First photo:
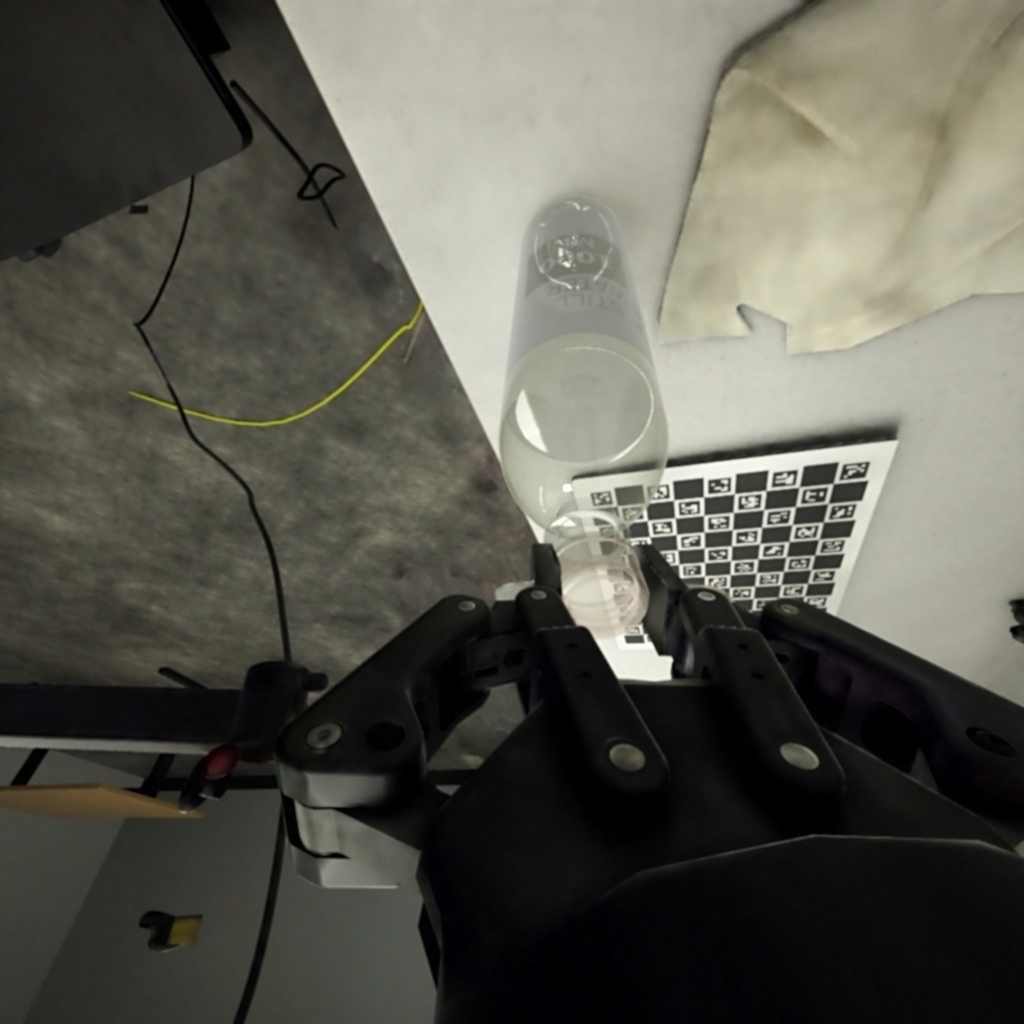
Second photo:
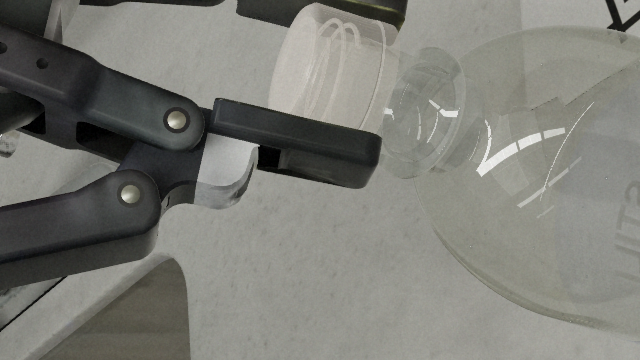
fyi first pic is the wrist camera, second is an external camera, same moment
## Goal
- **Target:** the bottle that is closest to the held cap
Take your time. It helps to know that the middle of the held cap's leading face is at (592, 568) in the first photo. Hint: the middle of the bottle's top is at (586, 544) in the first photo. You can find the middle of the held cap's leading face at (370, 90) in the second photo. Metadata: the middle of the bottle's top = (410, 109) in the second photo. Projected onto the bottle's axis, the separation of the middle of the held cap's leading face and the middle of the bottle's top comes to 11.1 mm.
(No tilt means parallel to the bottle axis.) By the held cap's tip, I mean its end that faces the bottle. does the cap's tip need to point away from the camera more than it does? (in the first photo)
no
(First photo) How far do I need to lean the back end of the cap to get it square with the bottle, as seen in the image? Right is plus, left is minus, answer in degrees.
-6°
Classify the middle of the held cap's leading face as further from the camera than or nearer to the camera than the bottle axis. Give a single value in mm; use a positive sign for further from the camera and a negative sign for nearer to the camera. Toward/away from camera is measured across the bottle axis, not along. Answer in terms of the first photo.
-0.6
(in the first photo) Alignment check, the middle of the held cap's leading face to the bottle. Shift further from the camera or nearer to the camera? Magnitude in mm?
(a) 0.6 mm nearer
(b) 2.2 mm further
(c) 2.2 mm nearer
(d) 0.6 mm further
d
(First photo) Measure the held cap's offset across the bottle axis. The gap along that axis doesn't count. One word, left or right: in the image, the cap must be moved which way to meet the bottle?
left
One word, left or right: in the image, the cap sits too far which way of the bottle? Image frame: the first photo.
right
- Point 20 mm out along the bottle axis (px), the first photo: (589, 591)
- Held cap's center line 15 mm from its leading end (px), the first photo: (599, 598)
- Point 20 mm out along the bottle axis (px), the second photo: (341, 84)
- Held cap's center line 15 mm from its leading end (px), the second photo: (309, 71)
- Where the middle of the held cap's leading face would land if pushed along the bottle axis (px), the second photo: (408, 104)
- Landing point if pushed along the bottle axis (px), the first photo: (590, 543)
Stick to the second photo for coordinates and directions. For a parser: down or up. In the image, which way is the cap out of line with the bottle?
up
